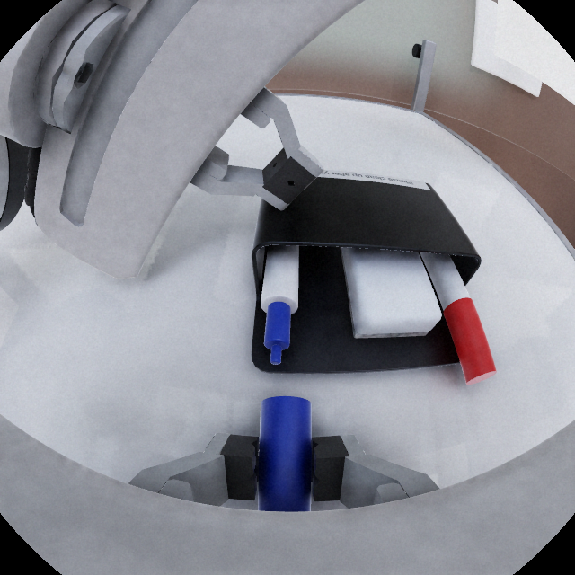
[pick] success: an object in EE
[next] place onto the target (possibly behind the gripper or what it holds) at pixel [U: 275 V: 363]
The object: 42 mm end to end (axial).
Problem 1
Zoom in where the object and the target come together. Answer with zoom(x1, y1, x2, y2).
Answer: zoom(190, 300, 370, 480)
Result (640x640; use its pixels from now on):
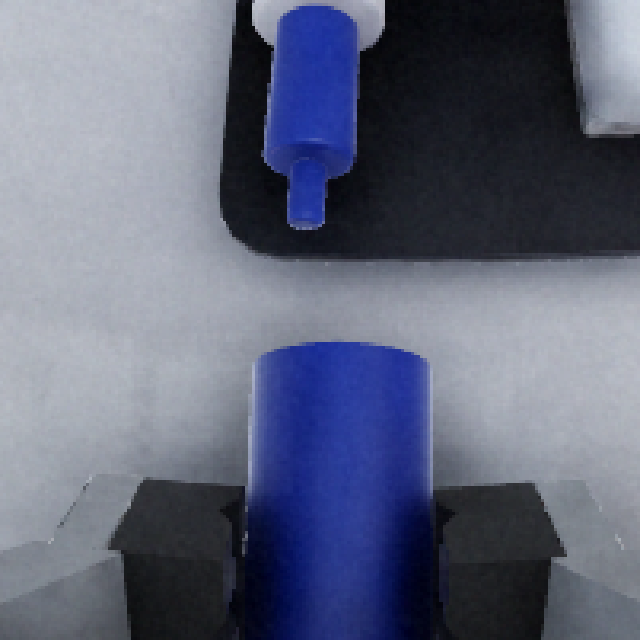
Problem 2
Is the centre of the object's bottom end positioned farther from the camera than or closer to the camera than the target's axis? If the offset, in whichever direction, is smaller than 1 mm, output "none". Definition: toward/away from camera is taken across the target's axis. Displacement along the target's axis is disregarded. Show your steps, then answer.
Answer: Leading end at (341, 372), target at (304, 225)
Gap along the axis ≈ 17.6 mm
Pushed straight on, it lands at (345, 220)
Its miss has a component of 6.6 px closer to the camera
Scale that way ≈ 3.09 px/mm
Offset = 6.6 / 3.09 = 2.1 mm
Answer: closer
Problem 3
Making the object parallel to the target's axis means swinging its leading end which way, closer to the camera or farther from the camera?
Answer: closer
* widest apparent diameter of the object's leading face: 179 px
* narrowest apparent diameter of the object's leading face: 56 px
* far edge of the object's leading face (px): (339, 398)
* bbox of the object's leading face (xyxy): [252, 341, 431, 398]
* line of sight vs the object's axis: 71 degrees
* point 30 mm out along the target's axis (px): (293, 485)
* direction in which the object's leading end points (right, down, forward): [0.01, -0.70, 0.71]
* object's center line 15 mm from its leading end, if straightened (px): (338, 510)
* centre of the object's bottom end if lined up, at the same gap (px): (298, 374)
